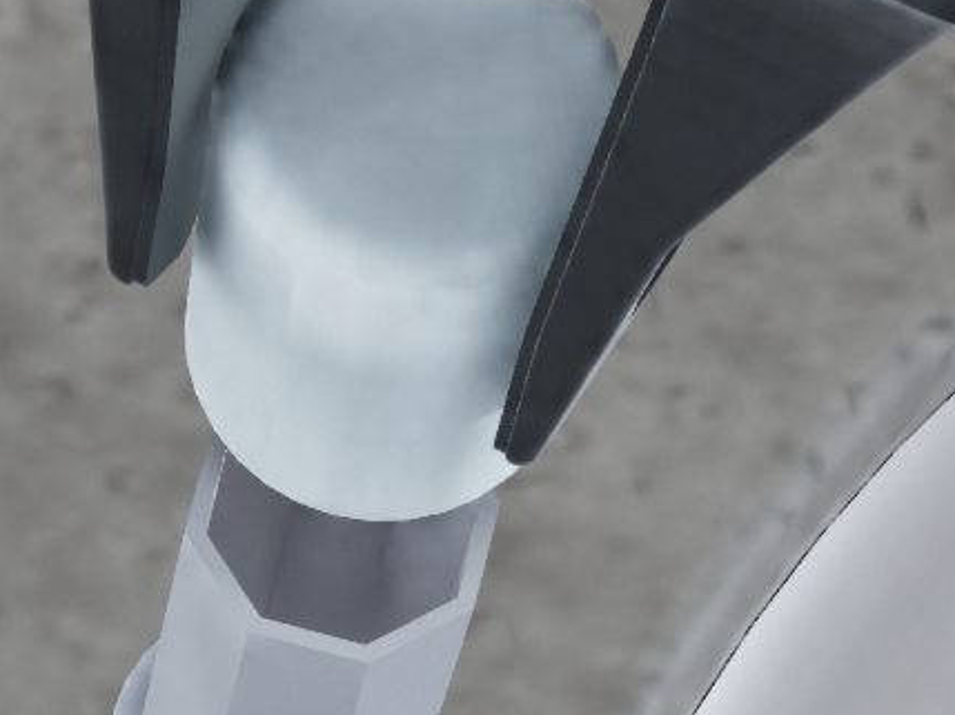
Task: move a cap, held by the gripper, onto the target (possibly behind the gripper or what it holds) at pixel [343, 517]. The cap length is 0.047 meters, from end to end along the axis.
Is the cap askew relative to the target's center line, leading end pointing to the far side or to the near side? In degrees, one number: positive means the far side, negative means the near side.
+4.0
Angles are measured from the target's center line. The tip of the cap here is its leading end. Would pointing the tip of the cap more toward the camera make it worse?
No
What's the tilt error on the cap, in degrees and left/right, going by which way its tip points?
1.9° right
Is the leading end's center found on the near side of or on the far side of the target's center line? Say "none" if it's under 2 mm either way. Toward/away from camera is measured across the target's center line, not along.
Far side
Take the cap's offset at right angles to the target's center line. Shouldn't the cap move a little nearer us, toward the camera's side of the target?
Yes
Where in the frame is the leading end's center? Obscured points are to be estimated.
[377, 351]
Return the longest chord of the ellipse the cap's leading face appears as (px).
379
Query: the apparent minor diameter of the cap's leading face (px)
345
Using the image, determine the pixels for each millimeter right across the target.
13.0
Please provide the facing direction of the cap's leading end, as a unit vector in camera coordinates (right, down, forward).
[-0.12, 0.36, 0.93]
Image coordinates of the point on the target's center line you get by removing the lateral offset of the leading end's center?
[350, 492]
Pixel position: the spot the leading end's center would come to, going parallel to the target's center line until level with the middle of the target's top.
[370, 376]
